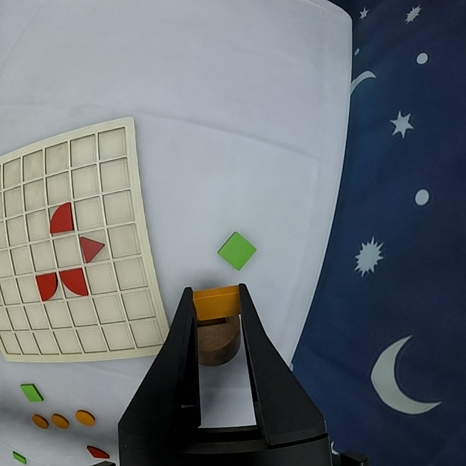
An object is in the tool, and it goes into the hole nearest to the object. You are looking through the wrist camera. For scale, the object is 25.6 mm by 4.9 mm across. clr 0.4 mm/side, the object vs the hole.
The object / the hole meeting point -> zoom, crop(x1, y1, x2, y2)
crop(180, 250, 290, 360)
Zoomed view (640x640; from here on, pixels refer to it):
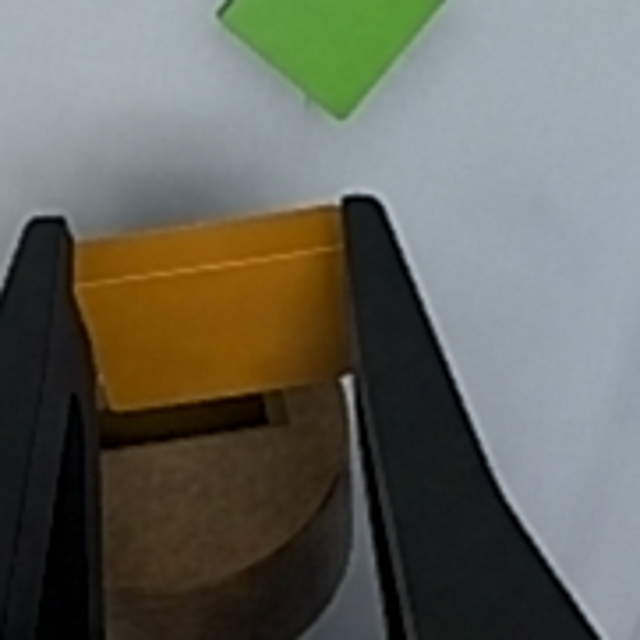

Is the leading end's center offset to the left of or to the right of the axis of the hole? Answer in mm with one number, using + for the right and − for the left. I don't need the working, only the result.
8.9

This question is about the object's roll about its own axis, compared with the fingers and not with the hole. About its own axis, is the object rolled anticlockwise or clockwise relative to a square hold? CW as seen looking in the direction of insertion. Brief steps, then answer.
Across its leading end, its midline runs from [109, 392] to [352, 355]
Square in the fingers, that would run from [109, 382] to [353, 365]
So it's rolled about 5° anticlockwise
=> anticlockwise

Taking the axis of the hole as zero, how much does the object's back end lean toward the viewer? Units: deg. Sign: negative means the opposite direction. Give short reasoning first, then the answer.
If it were straight, the object would be seen about 33° from end-on
It's seen about 28° from end-on
Its back end leans 33 - 28 = 5° toward the viewer, so its leading end points away from the viewer
=> 5

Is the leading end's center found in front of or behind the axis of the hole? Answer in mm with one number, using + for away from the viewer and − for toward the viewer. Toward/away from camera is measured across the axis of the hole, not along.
-12.6

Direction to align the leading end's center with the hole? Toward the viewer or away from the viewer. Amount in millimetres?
away, 12.6 mm

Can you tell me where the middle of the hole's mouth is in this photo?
[159, 422]

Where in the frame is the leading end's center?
[230, 375]

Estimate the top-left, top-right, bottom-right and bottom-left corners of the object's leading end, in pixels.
[107, 372], [347, 335], [356, 376], [111, 413]

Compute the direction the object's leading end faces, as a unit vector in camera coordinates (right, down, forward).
[0.04, 0.73, 0.69]

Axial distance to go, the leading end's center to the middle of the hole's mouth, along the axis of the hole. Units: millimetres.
26.8 mm

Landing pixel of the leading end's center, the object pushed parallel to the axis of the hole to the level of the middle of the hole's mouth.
[249, 494]

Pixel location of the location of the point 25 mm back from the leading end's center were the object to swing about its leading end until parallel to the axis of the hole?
[208, 226]
